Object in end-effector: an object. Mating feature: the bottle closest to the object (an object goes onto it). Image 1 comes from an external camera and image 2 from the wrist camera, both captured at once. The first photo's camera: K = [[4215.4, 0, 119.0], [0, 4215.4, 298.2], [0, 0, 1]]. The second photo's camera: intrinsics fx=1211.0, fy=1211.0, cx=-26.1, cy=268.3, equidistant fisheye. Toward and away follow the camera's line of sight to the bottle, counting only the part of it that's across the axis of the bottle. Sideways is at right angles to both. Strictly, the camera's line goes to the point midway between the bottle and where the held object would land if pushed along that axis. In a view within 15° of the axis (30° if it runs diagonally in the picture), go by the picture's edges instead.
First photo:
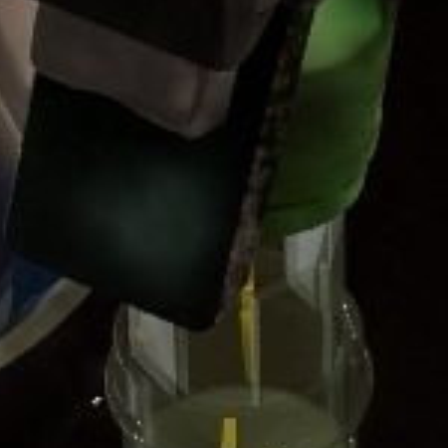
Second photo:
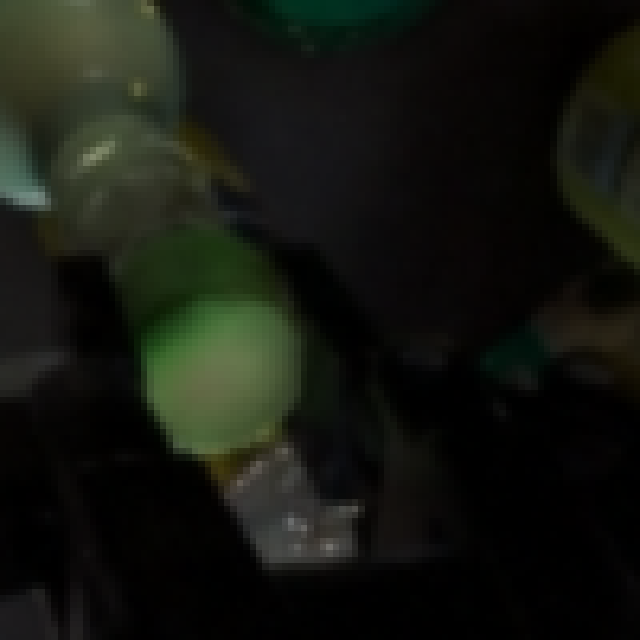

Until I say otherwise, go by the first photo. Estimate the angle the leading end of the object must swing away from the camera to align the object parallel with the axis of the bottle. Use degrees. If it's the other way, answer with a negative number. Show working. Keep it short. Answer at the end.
Leading end at (230, 156)
10 mm back along its center line: (244, 68)
If it were straight, that would be at (227, 72)
The difference has a component of 4.8 px further from the camera
At about 6.99 px/mm, that's 4.8 / 6.99 = 0.7 mm
Its back end leans asin(0.7 / 10) = 4° that way, so its leading end points nearer to the camera
Final answer: 4
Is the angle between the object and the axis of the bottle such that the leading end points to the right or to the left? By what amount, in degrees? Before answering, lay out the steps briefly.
Leading end at (230, 156)
10 mm back along its center line: (244, 68)
If it were straight, that would be at (227, 72)
The difference has a component of 17.1 px to the right
At about 11.03 px/mm, that's 17.1 / 11.03 = 1.6 mm
Its back end leans asin(1.6 / 10) = 9° that way, so its leading end points to the left
Final answer: 9 deg left
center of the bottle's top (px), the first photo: (234, 229)
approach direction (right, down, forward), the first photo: [0.04, 0.74, 0.67]
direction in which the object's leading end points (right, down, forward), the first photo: [-0.12, 0.78, 0.62]
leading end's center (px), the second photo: (189, 310)
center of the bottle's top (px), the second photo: (173, 275)
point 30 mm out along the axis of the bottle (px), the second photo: (245, 400)
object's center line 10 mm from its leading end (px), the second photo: (204, 345)
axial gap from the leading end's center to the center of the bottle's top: 8.5 mm
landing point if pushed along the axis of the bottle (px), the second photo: (170, 278)
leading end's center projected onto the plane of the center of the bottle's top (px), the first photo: (232, 225)
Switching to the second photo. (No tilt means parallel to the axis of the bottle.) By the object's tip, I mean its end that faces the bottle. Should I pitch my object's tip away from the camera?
No.
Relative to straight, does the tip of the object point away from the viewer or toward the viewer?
away
